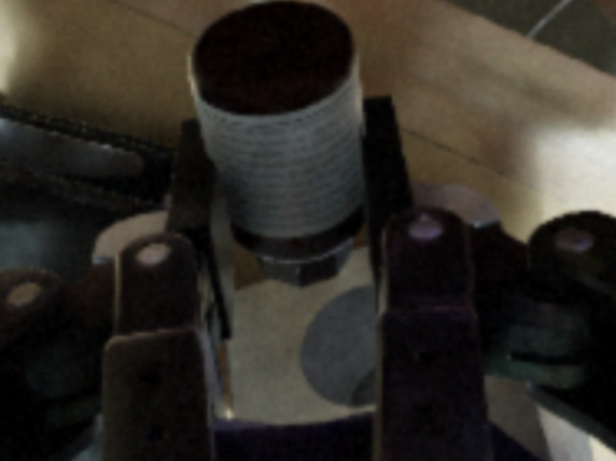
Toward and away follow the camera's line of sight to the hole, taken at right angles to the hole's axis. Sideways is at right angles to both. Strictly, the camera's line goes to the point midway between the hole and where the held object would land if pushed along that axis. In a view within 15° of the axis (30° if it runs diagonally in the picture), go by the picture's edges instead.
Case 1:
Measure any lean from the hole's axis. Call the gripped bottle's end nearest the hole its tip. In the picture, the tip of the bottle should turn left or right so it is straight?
right

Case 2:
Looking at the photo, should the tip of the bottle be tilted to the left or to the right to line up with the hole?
To the right.

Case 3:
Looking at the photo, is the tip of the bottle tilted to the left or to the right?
To the left.
